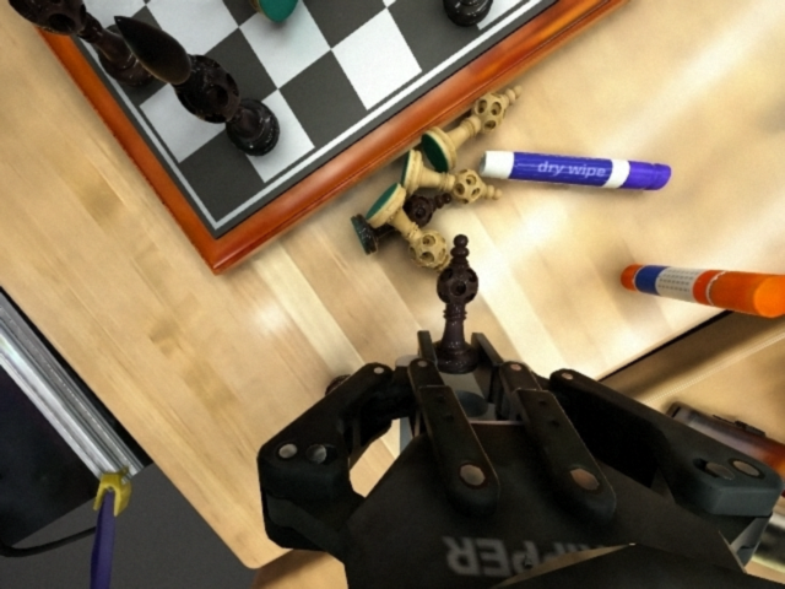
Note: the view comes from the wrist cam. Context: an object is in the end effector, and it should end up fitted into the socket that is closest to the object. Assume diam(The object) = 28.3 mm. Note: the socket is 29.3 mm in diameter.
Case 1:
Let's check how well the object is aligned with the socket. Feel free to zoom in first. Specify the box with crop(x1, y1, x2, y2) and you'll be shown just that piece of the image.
crop(280, 190, 560, 470)
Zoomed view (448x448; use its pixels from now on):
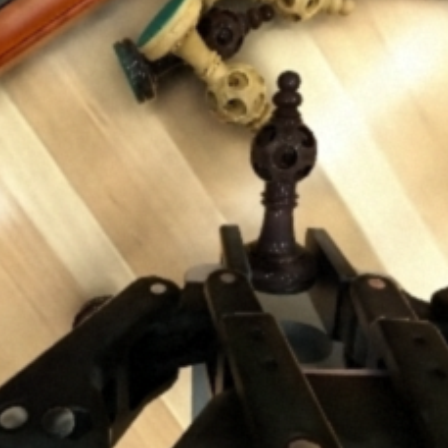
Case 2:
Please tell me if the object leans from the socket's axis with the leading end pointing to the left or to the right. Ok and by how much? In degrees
1° left
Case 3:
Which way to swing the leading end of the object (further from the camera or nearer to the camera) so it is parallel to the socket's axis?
nearer
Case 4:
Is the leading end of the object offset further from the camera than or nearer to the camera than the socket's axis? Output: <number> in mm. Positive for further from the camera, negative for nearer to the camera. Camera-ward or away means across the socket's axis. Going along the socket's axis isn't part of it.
-6.6
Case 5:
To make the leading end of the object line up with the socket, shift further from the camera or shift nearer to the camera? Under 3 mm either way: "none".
further
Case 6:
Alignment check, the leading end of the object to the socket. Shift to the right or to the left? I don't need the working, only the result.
right
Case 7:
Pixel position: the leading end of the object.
(274, 276)
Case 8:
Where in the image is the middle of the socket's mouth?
(291, 340)
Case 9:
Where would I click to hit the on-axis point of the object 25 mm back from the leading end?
(278, 206)
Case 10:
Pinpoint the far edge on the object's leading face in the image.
(275, 259)
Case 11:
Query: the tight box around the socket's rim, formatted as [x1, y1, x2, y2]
[250, 320, 333, 363]
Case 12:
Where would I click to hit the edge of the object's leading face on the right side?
(317, 281)
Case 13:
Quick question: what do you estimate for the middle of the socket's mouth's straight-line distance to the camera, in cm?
18.2 cm
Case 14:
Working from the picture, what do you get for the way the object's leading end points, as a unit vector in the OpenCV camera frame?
[-0.01, 0.98, 0.21]
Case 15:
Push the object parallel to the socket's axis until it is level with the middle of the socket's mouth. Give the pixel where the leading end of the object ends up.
(271, 347)
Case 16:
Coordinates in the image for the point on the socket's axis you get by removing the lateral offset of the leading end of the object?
(294, 271)
